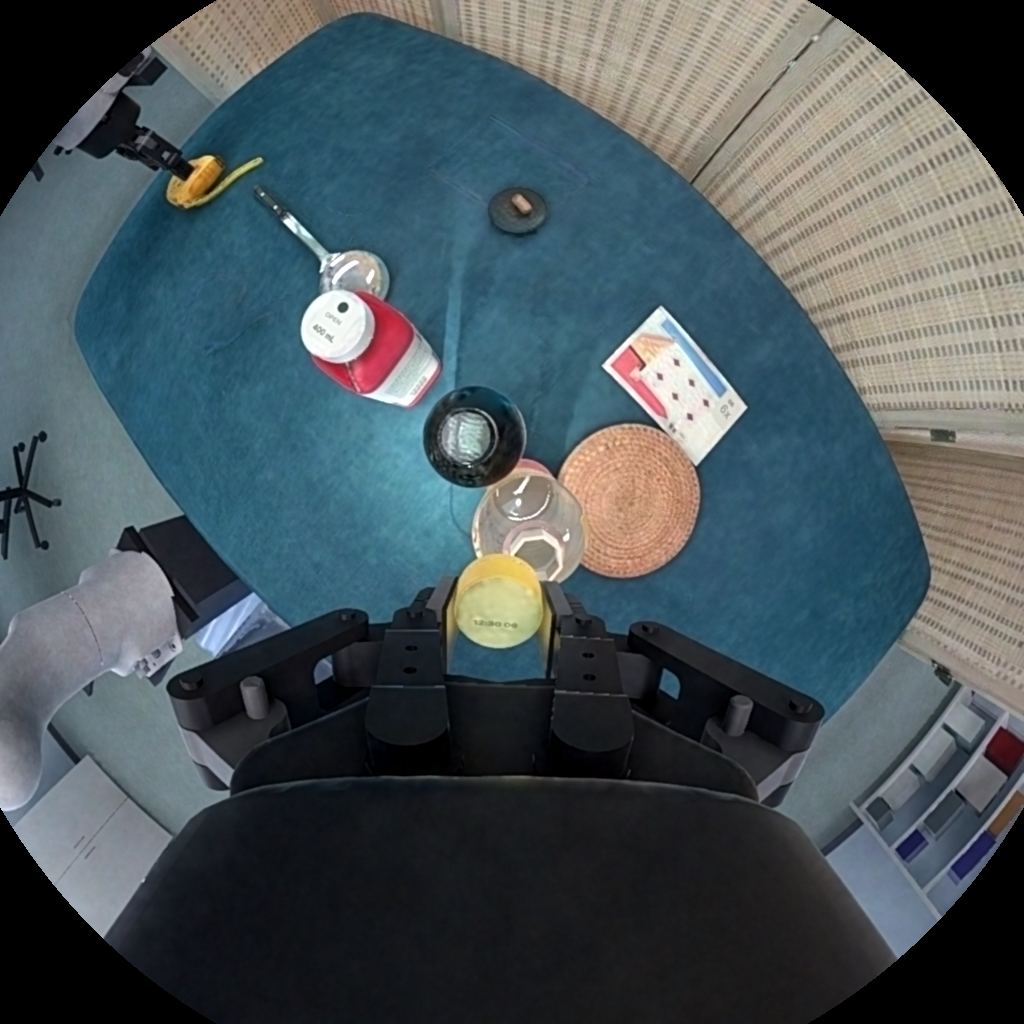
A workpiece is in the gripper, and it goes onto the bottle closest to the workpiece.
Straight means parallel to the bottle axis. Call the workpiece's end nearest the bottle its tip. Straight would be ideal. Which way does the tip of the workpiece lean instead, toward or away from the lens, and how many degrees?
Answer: Toward the lens, 10°

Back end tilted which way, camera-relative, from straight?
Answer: Away from the camera.

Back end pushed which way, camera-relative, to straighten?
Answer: Toward the camera.

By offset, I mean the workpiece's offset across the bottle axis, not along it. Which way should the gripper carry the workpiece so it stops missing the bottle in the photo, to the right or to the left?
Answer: It should carry it to the right.

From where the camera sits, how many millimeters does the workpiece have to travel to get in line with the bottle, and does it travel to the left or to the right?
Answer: 16.2 mm, to the right

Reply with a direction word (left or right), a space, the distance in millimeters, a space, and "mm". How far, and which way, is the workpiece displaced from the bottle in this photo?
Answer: left 16.2 mm

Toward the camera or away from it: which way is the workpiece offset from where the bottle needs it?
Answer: Toward

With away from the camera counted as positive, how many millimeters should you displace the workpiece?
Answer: 2.3 mm
